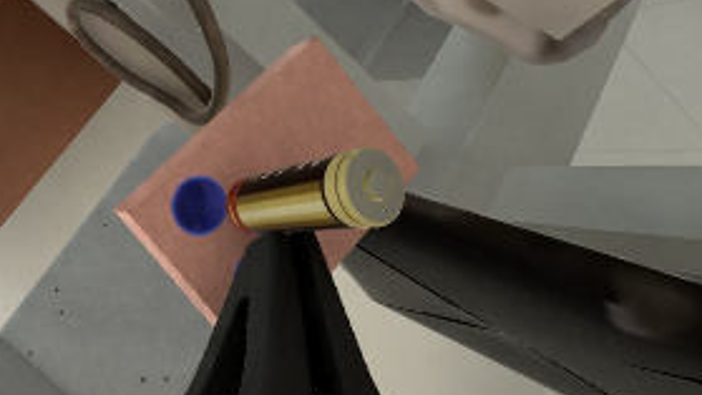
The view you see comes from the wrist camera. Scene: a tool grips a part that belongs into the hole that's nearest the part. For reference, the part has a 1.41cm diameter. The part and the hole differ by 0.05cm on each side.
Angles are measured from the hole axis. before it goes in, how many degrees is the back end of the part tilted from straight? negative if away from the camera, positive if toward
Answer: -2°
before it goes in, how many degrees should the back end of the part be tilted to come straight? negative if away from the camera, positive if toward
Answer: +2°
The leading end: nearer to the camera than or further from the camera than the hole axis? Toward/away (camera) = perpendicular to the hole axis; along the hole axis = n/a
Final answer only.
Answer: Further
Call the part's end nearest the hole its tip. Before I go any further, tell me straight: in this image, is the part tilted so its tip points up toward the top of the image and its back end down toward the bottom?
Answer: No
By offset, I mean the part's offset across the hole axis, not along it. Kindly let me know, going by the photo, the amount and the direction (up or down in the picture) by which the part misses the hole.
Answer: Up, 1.3 mm
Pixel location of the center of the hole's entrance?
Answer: x=199, y=205
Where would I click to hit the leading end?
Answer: x=249, y=205
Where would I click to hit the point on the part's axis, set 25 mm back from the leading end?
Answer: x=303, y=197
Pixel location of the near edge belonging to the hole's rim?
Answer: x=174, y=202
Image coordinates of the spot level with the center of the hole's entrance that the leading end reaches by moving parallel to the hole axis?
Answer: x=218, y=202
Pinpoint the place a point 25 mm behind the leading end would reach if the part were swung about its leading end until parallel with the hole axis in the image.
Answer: x=298, y=210
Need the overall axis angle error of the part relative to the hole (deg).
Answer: 7°
